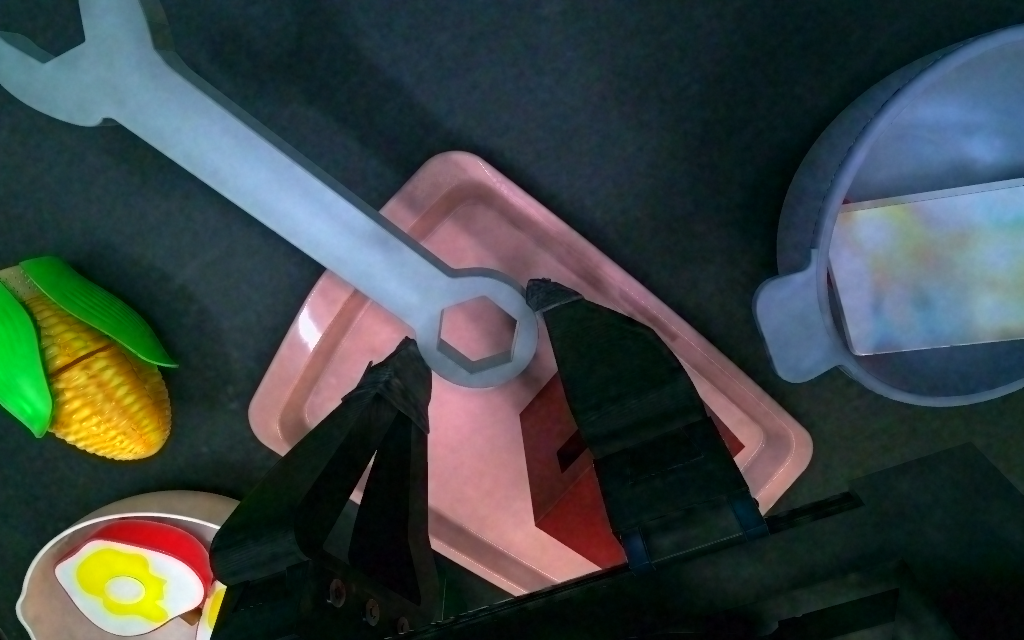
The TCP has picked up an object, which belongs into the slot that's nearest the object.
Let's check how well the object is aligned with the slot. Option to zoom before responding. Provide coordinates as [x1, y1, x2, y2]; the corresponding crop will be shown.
[120, 80, 680, 640]
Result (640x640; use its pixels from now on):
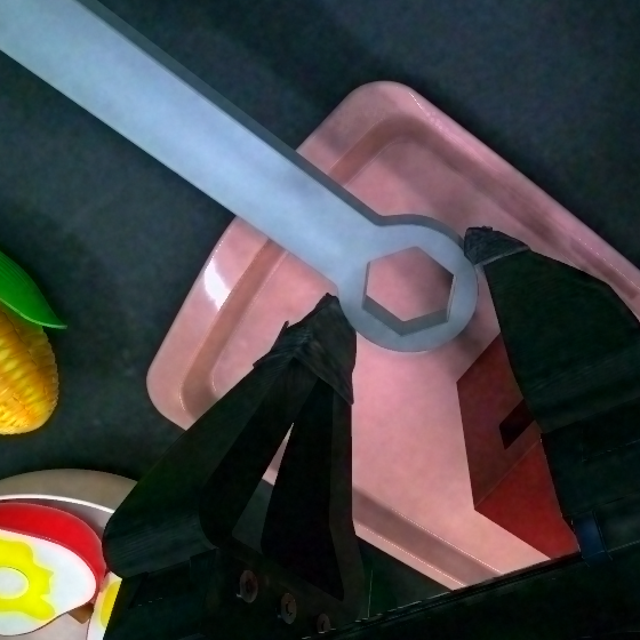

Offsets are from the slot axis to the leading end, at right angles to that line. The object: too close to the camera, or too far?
Too far

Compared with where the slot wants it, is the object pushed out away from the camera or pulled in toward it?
Pushed out

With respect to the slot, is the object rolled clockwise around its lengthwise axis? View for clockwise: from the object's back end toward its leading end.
yes

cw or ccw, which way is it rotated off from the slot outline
cw

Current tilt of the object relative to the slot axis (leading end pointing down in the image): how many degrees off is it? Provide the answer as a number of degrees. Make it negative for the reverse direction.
-0.1

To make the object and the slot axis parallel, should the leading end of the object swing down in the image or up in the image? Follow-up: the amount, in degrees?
down, 0.1°

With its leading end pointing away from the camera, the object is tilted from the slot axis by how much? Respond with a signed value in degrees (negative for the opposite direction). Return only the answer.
0.9

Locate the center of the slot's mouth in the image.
[543, 392]

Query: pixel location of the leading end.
[462, 323]

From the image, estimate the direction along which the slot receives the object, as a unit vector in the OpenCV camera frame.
[0.78, 0.59, 0.23]

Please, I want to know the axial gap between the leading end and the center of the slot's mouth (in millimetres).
30.7 mm

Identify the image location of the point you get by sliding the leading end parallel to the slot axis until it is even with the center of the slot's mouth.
[542, 382]

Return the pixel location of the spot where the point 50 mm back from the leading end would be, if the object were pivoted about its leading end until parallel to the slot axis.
[314, 214]
